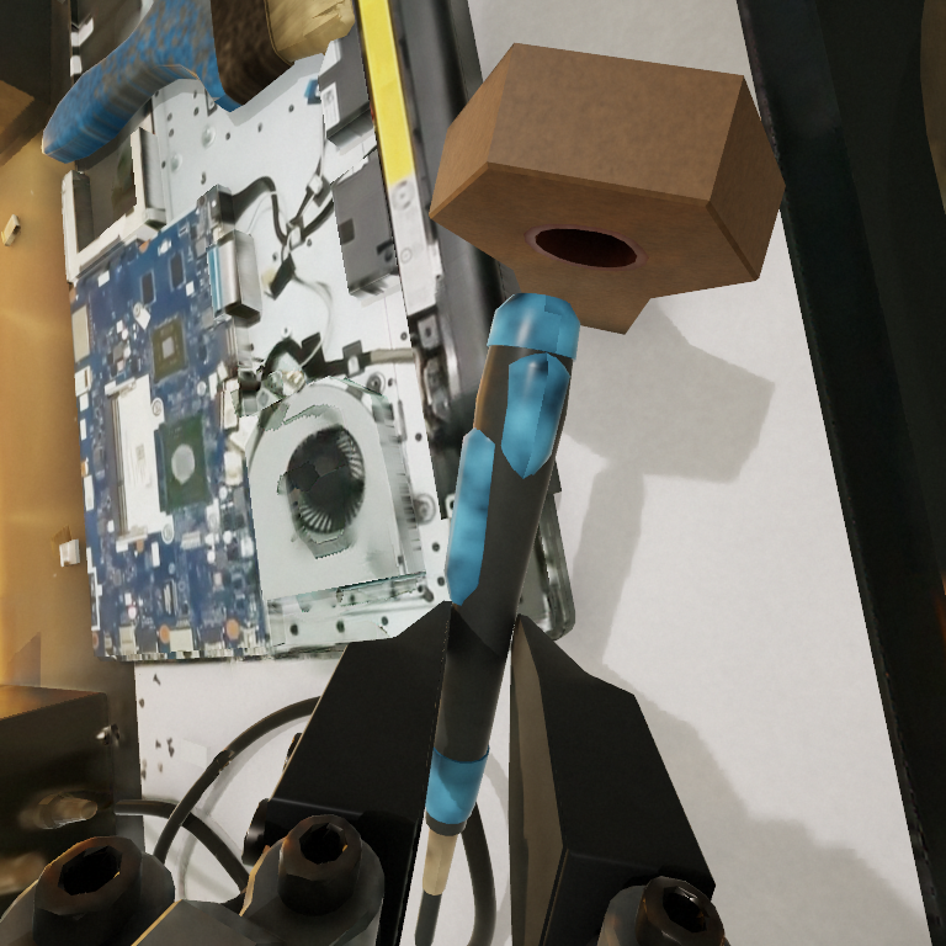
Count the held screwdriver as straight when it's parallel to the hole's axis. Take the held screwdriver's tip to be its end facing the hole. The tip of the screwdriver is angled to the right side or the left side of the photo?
It is angled to the left side.
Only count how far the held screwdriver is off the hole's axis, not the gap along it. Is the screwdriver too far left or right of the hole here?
left
